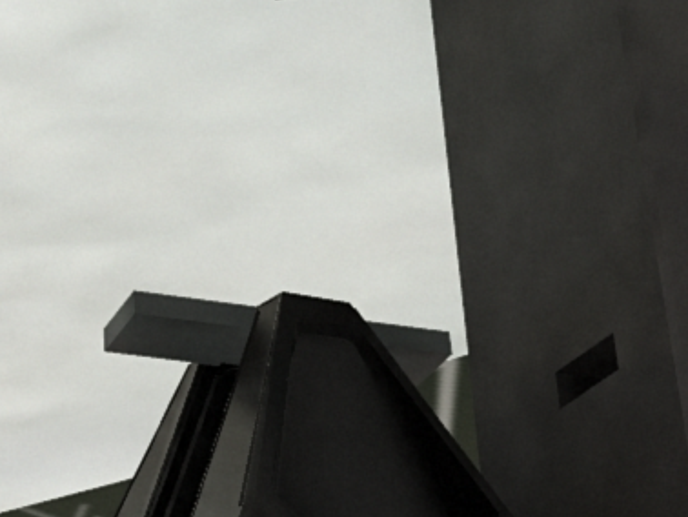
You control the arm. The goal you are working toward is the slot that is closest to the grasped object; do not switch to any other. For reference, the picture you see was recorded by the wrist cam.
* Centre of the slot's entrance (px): (586,371)
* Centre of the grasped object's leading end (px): (433,361)
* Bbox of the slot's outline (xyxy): [555, 332, 618, 409]
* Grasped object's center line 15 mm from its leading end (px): (235,337)
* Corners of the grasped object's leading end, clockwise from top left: (410,367), (453,331), (456,355), (413,390)
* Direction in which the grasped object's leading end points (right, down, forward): [0.87, 0.18, 0.46]
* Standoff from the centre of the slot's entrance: 5.7 mm
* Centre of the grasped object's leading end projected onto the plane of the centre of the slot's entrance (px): (503,370)
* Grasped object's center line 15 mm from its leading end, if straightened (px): (234,335)
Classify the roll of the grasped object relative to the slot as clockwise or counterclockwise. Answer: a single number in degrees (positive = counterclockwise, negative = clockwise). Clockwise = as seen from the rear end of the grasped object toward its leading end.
2
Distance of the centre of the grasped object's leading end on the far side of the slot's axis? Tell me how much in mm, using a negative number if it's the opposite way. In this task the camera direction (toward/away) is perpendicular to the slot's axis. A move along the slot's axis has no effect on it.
10.5
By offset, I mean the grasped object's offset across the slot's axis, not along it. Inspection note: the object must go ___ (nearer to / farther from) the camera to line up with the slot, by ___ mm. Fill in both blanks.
Nearer to, 10.5 mm
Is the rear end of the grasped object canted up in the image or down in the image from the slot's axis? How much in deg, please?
1° down
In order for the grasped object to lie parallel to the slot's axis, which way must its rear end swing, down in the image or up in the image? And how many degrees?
1° up
